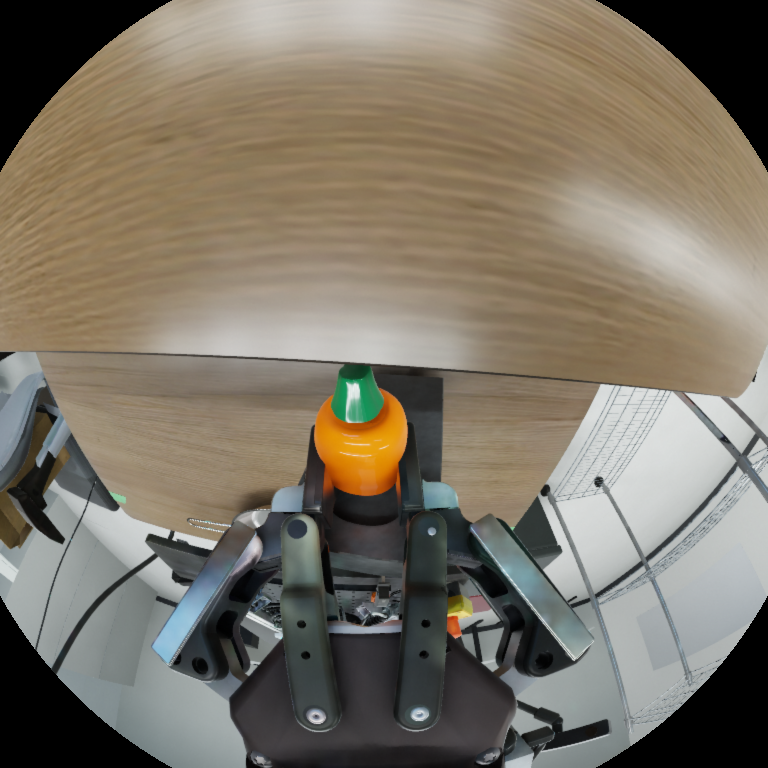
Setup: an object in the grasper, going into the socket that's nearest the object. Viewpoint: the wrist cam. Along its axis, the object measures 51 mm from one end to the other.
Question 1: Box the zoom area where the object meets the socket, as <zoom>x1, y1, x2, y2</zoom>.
<zoom>220, 300, 500, 580</zoom>
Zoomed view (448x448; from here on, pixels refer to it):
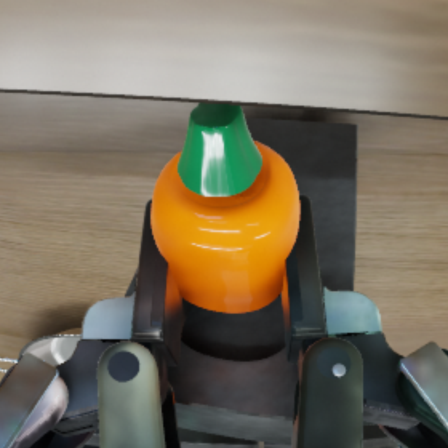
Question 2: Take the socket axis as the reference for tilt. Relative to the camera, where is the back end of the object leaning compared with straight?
Toward the camera
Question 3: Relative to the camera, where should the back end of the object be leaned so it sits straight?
Away from the camera
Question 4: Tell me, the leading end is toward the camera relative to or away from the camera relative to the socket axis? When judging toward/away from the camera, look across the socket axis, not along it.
away
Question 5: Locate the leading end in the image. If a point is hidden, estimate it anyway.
(230, 261)
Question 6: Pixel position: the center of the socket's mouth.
(237, 308)
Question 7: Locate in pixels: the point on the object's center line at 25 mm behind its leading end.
(222, 204)
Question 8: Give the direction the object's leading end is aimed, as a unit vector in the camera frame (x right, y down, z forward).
[0.01, 0.71, 0.70]
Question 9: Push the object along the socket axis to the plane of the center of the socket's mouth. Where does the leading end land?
(235, 301)
